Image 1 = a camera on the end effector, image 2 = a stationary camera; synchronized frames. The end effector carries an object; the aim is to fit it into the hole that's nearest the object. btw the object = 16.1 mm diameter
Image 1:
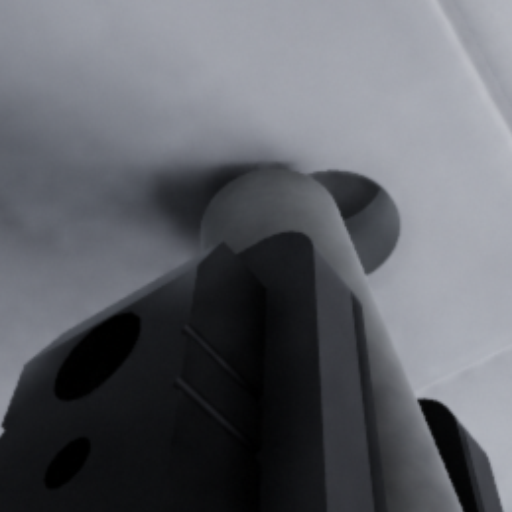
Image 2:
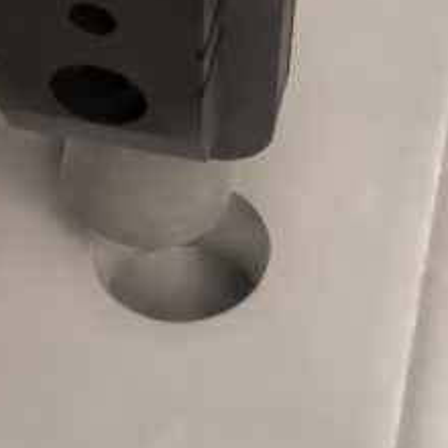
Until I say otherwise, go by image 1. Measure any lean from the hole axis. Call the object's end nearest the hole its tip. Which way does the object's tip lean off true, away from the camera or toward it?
Away
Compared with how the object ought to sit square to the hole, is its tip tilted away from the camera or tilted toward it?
Away from the camera
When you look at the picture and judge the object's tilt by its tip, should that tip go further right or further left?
The tip should go further right.
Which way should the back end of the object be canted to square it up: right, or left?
It should be canted left.
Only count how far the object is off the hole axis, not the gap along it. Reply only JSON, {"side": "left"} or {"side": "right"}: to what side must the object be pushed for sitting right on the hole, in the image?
{"side": "right"}
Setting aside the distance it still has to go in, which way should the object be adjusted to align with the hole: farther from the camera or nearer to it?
Farther
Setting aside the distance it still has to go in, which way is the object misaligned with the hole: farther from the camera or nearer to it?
Nearer
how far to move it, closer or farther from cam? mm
farther, 2 mm
